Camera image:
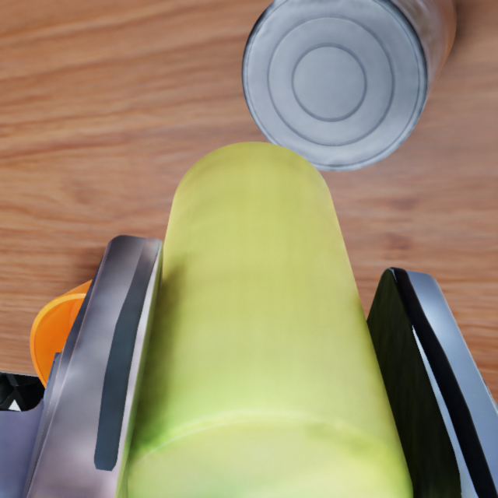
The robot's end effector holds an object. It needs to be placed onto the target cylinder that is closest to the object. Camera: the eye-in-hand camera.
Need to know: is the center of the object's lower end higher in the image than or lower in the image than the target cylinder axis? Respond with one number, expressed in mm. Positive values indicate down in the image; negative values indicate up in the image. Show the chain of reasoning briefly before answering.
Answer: Leading end at (252, 215), target cylinder at (328, 84)
Gap along the axis ≈ 40.7 mm
Pushed straight on, it lands at (316, 137)
Its miss has a component of 54.6 px down in the image
Scale that way ≈ 4.17 px/mm
Offset = 54.6 / 4.17 = 13.1 mm
Final answer: +13.1
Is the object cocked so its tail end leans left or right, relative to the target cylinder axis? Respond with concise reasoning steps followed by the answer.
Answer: Leading end at (252, 215)
50 mm back along its center line: (260, 433)
If it were straight, that would be at (94, 409)
The difference has a component of 157.9 px right
At about 8.1 px/mm, that's 157.9 / 8.1 = 19.5 mm
Its tail end leans asin(19.5 / 50) = 23° that way, so its leading end points left
Final answer: right
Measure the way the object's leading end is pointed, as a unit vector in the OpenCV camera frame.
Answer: [-0.01, -0.54, 0.84]
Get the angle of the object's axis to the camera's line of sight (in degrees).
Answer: 29°
